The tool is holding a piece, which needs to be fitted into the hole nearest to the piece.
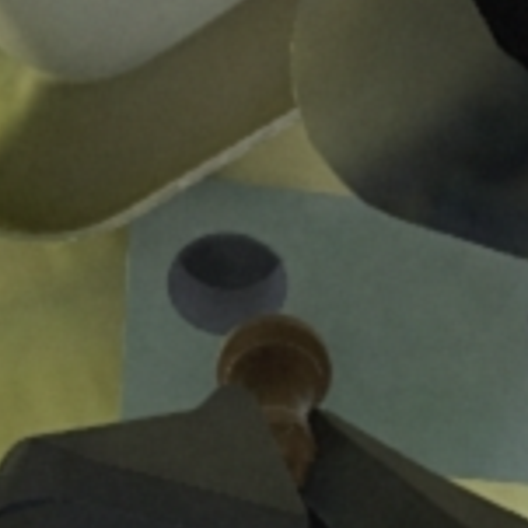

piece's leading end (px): (274, 363)
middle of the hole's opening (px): (227, 286)
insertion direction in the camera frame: [-0.03, -0.64, 0.77]
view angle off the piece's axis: 27.9°
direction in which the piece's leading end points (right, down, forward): [-0.02, -0.53, 0.84]
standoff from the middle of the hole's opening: 34.6 mm
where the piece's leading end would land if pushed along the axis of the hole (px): (271, 236)

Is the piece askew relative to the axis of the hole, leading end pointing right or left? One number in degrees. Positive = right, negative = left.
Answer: 0.8

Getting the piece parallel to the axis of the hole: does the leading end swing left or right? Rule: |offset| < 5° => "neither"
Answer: neither

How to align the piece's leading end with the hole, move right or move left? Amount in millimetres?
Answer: 7.0 mm left

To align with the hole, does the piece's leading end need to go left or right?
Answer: left

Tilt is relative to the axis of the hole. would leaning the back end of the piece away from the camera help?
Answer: yes

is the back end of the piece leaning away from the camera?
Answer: no

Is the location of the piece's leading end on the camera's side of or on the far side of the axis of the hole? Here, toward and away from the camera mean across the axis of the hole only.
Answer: camera's side

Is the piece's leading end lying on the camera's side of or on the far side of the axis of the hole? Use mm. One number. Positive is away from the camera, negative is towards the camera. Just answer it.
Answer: -9.3
